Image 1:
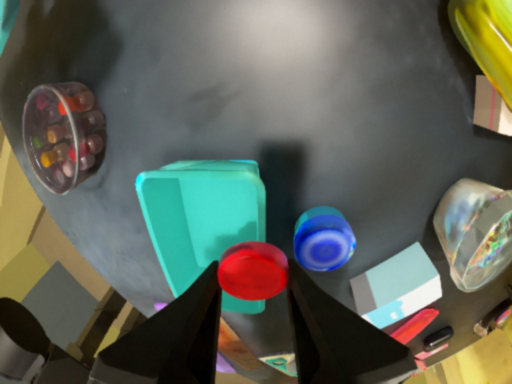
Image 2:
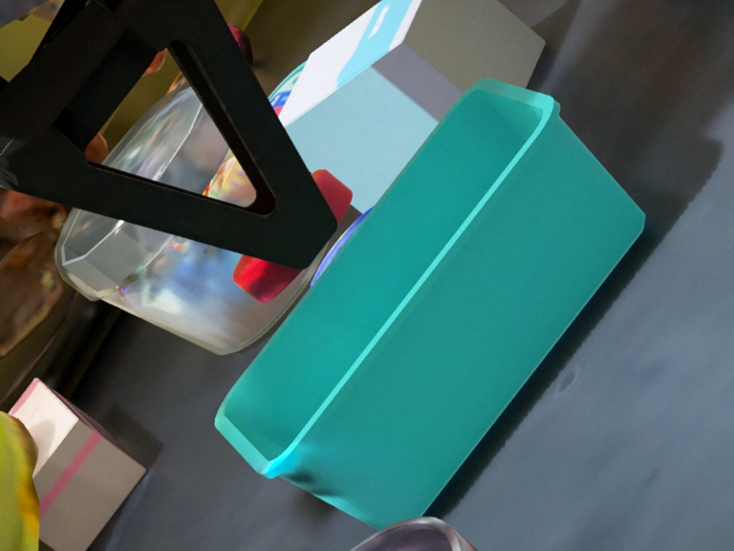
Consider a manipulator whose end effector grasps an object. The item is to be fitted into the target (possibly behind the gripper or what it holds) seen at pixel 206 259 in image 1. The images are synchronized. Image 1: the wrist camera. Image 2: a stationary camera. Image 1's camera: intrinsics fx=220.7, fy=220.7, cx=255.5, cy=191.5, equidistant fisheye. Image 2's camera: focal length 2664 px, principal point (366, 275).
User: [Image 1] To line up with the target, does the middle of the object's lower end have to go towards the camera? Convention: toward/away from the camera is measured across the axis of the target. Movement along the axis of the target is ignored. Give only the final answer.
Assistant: No
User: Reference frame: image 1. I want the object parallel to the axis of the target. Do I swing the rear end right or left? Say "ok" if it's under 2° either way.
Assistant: Left
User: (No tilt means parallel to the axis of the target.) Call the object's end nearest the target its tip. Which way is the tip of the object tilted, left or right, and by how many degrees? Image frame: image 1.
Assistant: Left, 7 degrees
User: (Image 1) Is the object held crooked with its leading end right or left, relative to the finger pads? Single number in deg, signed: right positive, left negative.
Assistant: 0
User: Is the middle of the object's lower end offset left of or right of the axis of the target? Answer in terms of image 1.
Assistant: Right
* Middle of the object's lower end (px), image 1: (253, 266)
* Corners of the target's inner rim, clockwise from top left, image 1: (138, 177), (257, 178), (259, 311), (179, 301)
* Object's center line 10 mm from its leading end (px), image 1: (253, 281)
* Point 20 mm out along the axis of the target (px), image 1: (195, 284)
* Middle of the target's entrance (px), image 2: (378, 268)
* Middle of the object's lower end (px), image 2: (307, 248)
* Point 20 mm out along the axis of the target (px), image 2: (313, 216)
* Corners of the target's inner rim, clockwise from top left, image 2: (472, 86), (550, 111), (273, 467), (220, 411)
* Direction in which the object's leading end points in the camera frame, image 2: [0.76, 0.62, 0.17]
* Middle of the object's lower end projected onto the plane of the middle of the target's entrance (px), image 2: (334, 269)
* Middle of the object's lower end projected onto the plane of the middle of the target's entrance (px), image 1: (255, 255)
